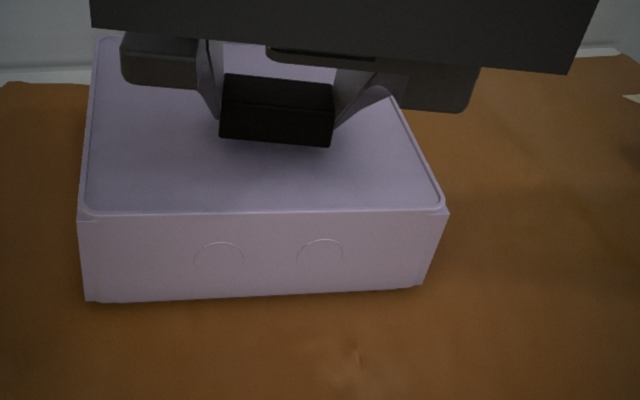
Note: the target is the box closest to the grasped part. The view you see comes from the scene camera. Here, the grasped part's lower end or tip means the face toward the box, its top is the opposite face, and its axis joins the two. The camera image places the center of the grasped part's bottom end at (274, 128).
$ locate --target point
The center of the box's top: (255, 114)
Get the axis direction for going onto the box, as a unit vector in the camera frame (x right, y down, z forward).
[-0.16, 0.74, 0.65]

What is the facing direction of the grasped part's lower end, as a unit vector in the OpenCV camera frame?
[-0.15, 0.76, 0.63]

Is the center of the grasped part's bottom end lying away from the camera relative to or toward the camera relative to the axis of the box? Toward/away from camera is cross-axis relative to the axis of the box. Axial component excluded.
Toward

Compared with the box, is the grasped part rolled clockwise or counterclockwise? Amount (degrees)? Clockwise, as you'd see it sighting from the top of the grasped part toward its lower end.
Clockwise, 8°

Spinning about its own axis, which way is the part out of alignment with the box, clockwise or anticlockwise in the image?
It's out clockwise.

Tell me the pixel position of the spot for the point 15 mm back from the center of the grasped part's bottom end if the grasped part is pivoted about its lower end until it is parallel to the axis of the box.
(278, 101)

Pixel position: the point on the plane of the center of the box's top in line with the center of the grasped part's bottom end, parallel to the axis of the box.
(273, 134)

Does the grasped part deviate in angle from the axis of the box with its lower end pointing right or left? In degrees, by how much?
Right, 1°

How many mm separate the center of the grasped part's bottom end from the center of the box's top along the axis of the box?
3 mm

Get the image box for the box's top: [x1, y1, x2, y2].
[82, 37, 444, 214]
